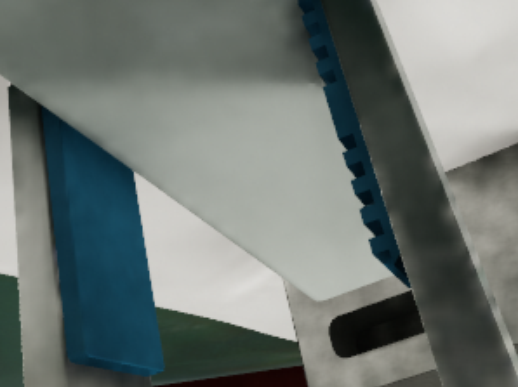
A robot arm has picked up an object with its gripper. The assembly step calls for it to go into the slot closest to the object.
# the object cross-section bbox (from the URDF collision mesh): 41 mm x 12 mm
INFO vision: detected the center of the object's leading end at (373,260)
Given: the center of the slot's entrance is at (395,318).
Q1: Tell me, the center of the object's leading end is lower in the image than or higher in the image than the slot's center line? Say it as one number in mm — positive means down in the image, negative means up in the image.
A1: -12
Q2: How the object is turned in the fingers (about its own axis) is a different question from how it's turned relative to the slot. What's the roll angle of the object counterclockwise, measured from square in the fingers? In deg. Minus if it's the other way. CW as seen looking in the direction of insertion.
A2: 2
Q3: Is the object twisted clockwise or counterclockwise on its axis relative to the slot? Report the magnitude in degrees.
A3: 1° counterclockwise
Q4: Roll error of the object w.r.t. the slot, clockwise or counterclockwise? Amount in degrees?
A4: 1° counterclockwise
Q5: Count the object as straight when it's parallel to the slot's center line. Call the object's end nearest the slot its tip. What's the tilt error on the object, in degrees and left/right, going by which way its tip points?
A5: 4° left
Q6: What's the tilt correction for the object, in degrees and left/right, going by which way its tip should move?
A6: 4° right
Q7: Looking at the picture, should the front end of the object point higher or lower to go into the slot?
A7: higher
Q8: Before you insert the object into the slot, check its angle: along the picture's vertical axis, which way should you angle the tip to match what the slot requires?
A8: Up
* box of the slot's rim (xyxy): [325, 273, 473, 362]
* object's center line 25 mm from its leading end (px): (344,229)
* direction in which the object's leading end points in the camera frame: [0.43, 0.37, 0.82]
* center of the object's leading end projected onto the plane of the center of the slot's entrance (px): (397,278)
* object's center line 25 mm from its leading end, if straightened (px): (338,233)
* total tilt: 4°
